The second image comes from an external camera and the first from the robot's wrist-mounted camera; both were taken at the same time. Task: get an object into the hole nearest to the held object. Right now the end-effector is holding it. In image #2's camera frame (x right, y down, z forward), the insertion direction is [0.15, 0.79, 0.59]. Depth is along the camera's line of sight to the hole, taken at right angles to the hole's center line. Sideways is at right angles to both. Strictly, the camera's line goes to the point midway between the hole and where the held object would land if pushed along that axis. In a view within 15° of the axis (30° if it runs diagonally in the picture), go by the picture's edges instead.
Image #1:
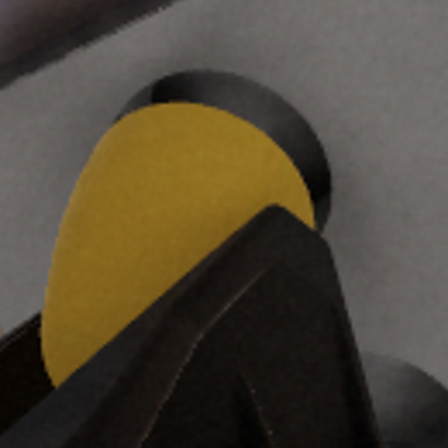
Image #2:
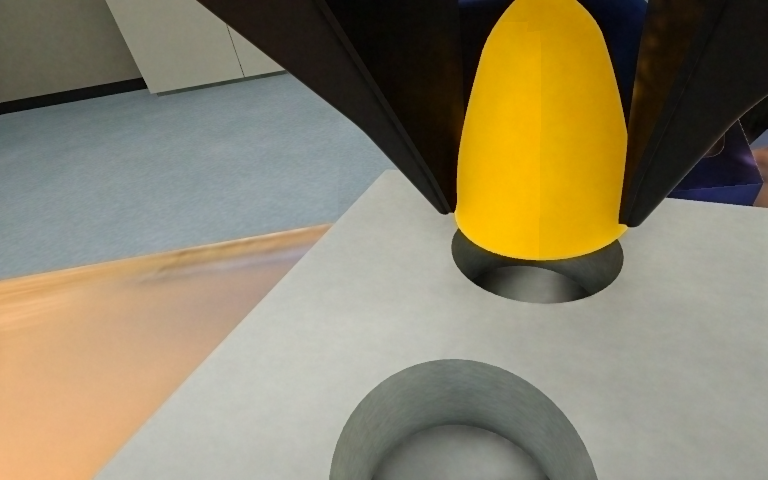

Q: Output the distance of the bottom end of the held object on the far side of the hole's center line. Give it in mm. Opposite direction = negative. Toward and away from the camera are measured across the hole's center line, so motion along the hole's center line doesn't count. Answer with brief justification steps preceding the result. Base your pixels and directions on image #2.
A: Image #2: leading end at (537, 208), hole at (532, 245)
Image #1: leading end at (199, 208), hole at (215, 181)
Let g be the gap along the axis, d the offset away from image #2's camera, and s the offset to the right in image #2
s ≈ 0.4 mm
In image #2 it looks 7.4 mm out along the axis: 0.79 g + 0.62 d = 7.4
In image #1 it looks 0.0 mm across the axis (right is positive): -0.91 d + 0.42 s = 0.0
Solving: g = 9.2 mm, d = 0.2 mm
Answer: 0.2
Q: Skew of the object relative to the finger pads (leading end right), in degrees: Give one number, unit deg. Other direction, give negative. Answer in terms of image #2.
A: 1
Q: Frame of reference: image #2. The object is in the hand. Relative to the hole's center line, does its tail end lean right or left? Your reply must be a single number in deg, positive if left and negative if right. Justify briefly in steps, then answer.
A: Leading end at (537, 208)
30 mm back along its center line: (539, 50)
If it were straight, that would be at (553, 47)
The difference has a component of 14.0 px left
At about 6.87 px/mm, that's 14.0 / 6.87 = 2.0 mm
Its tail end leans asin(2.0 / 30) = 4° that way, so its leading end points right
Answer: 4
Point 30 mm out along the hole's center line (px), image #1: (148, 291)
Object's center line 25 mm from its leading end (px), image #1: (130, 317)
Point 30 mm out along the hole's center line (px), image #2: (545, 106)
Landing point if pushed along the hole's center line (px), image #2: (534, 244)
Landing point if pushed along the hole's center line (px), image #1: (217, 178)
